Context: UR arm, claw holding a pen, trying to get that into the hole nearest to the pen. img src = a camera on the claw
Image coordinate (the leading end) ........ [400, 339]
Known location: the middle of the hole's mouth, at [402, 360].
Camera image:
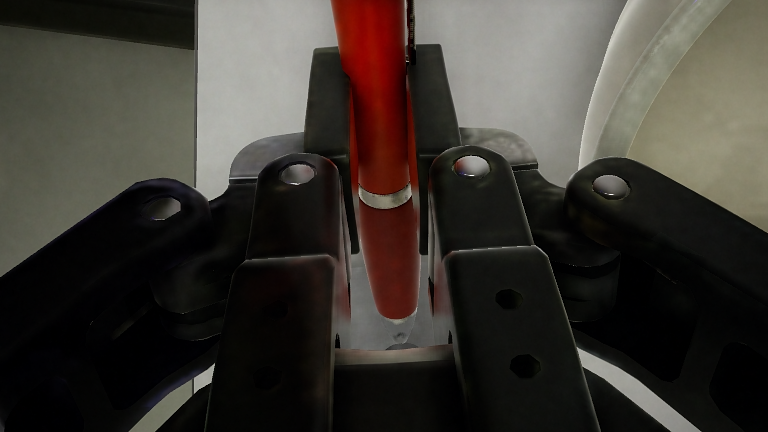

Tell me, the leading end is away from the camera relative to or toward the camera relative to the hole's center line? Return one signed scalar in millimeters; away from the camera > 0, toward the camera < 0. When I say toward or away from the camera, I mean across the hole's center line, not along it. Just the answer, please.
0.4

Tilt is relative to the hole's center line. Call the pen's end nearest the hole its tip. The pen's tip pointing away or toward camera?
away

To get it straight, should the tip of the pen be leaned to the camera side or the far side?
Lean it 4.6° to the camera side.
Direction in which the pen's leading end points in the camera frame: [0.07, 0.72, 0.69]
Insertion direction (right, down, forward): [0.10, 0.77, 0.63]
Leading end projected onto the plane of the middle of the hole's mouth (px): [402, 359]
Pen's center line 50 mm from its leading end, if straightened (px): [380, 184]
